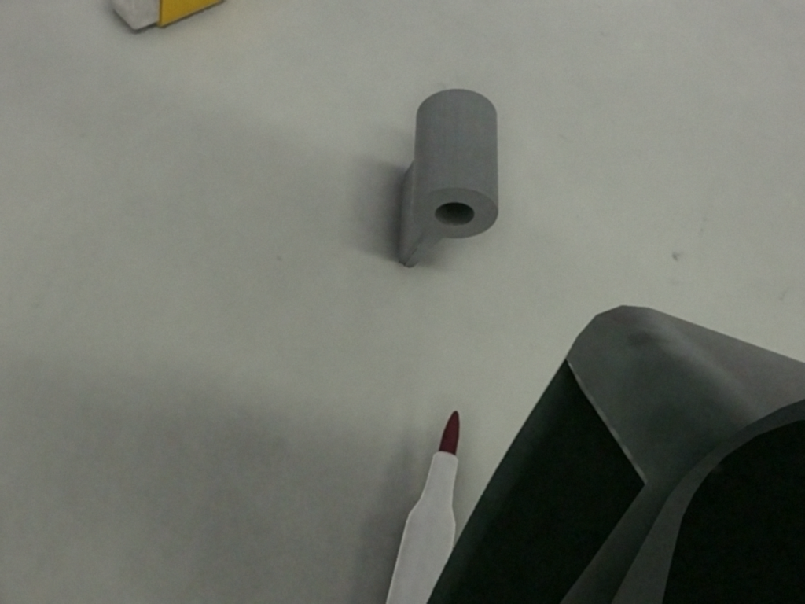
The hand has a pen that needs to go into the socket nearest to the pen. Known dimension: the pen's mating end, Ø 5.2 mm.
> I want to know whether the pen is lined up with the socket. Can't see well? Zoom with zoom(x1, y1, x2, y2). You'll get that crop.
zoom(160, 104, 660, 604)
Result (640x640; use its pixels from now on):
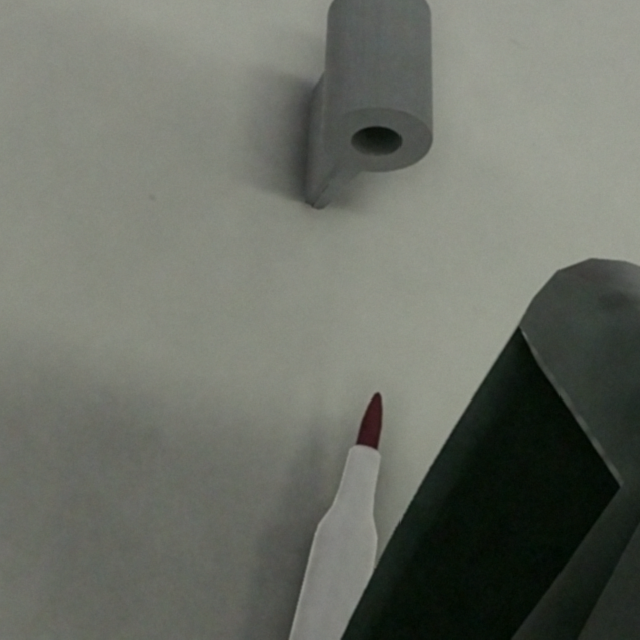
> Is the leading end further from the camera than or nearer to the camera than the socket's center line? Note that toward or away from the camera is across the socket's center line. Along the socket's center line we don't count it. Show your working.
Leading end at (378, 392), socket at (376, 141)
Gap along the axis ≈ 39.0 mm
Pushed straight in, it lands at (382, 175)
Its miss has a component of 34.5 px further from the camera
Scale that way ≈ 3.49 px/mm
Offset = 34.5 / 3.49 = 9.9 mm
Answer: further
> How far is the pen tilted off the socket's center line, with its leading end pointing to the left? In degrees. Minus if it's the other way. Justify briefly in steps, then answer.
Leading end at (378, 392)
30 mm back along its center line: (333, 596)
If it were straight, that would be at (375, 602)
The difference has a component of 41.8 px to the left
At about 7.42 px/mm, that's 41.8 / 7.42 = 5.6 mm
Its rear end leans asin(5.6 / 30) = 11° that way, so its leading end points to the right
Answer: -11
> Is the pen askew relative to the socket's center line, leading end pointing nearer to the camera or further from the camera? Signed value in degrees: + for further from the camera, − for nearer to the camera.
0
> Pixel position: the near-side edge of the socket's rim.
(376, 125)
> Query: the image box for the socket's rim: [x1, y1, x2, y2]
[351, 125, 401, 155]
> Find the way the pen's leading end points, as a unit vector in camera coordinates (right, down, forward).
[0.24, -0.85, 0.46]
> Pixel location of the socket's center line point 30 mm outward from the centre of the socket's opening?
(373, 309)
